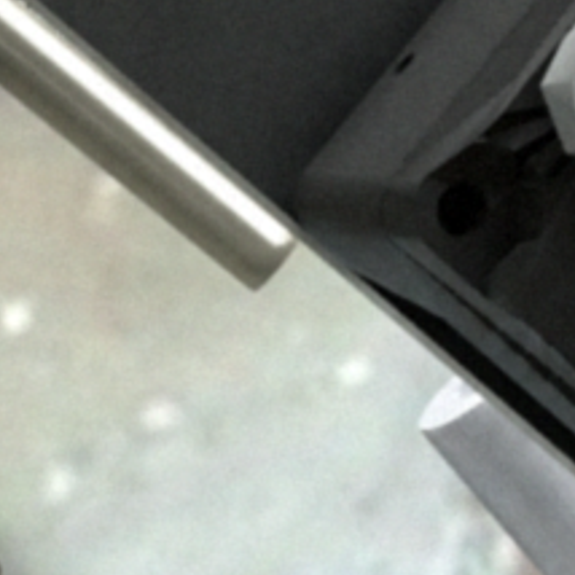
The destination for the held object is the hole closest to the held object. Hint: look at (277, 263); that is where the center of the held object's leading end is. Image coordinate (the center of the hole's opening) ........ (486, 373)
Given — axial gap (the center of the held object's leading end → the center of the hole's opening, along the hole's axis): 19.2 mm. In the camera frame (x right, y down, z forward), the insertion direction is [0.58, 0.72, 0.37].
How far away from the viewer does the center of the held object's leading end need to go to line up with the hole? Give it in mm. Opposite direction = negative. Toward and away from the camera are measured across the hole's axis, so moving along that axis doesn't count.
4.9
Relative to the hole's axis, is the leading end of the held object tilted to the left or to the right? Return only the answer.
Right
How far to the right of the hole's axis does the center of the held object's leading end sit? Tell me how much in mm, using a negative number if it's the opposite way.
-7.6
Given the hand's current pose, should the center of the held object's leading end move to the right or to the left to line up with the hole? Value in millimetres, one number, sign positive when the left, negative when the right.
-7.6
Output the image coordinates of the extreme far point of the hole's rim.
(479, 366)
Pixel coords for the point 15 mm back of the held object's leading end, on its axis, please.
(130, 143)
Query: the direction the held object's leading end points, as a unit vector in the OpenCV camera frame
[0.72, 0.60, 0.34]
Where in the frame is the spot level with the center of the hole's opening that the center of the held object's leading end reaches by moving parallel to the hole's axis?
(426, 439)
